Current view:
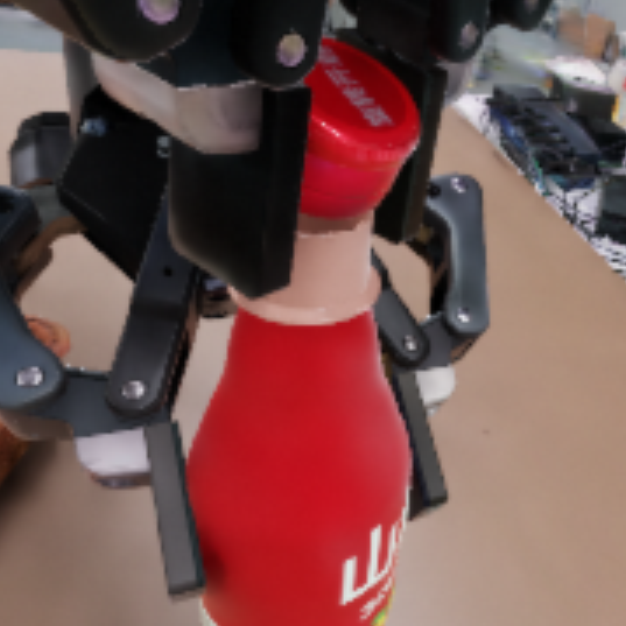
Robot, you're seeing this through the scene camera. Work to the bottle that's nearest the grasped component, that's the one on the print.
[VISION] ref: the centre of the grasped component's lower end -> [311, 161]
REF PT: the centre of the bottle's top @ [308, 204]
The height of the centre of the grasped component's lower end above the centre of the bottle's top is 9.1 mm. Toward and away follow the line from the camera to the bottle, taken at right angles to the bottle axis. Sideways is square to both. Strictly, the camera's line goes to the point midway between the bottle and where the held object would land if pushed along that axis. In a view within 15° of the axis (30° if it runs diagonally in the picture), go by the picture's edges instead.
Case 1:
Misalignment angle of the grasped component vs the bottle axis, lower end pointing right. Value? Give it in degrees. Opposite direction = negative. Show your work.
Lower end at [311, 161]
10 mm back along its center line: [330, 124]
If it were straight, that would be at [312, 110]
The difference has a component of 18.6 px right
At about 6.14 px/mm, that's 18.6 / 6.14 = 3.0 mm
Its rear end leans asin(3.0 / 10) = 17° that way, so its lower end points left
Answer: -17

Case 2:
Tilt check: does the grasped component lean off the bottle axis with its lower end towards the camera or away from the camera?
Away

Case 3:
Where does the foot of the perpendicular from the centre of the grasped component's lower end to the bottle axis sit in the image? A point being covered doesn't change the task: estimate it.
[310, 161]

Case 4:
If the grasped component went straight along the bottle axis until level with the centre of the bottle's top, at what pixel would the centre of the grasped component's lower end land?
[309, 204]

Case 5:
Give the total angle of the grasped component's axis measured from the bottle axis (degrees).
26°

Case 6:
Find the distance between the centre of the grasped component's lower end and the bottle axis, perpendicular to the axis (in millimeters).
0.2 mm
